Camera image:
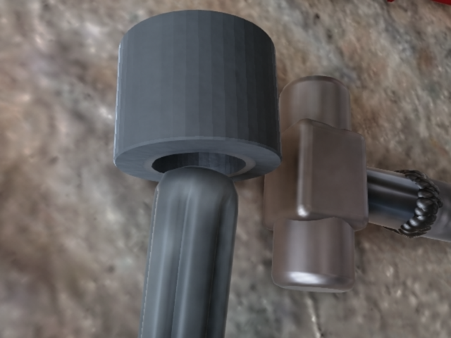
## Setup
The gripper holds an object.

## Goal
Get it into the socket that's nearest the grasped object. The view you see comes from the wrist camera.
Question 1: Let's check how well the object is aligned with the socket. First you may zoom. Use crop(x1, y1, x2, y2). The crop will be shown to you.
crop(60, 88, 310, 338)
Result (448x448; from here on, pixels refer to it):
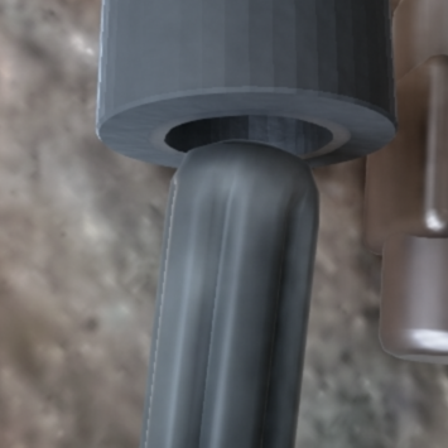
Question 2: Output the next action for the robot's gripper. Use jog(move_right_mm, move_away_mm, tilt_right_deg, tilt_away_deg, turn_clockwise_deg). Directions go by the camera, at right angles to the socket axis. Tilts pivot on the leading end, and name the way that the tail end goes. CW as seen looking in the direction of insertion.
jog(-0.1, 4.7, 6, 1, 0)
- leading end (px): (250, 149)
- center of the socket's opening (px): (249, 140)
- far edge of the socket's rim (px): (249, 160)
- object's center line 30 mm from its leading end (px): (226, 366)
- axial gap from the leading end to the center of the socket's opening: 2.7 mm
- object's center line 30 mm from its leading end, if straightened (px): (252, 366)
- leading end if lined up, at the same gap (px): (249, 157)
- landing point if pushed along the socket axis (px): (250, 131)
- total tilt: 7 deg
